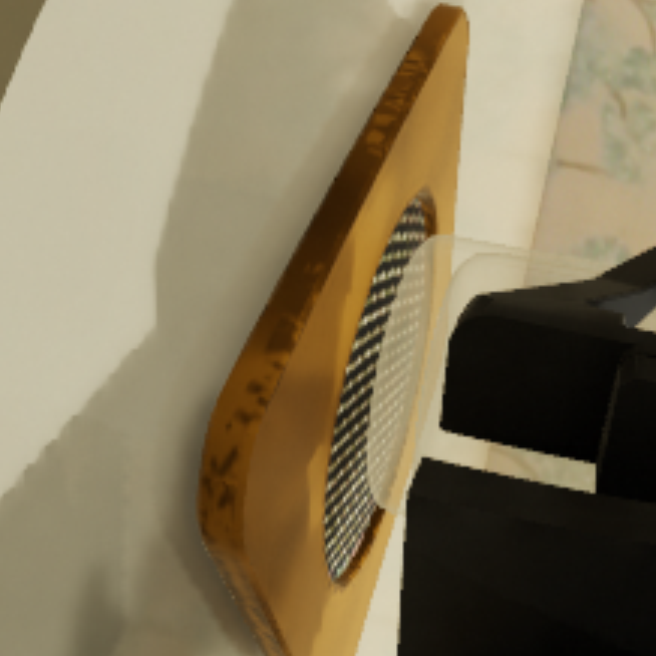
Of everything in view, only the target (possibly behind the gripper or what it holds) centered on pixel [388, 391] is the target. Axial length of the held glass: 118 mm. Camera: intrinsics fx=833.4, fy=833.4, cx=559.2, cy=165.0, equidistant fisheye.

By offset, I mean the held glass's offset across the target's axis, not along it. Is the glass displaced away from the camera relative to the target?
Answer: No

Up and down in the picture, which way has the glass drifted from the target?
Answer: Up

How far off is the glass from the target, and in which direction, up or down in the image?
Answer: 6 mm up

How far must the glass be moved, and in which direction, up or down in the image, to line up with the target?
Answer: 6 mm down
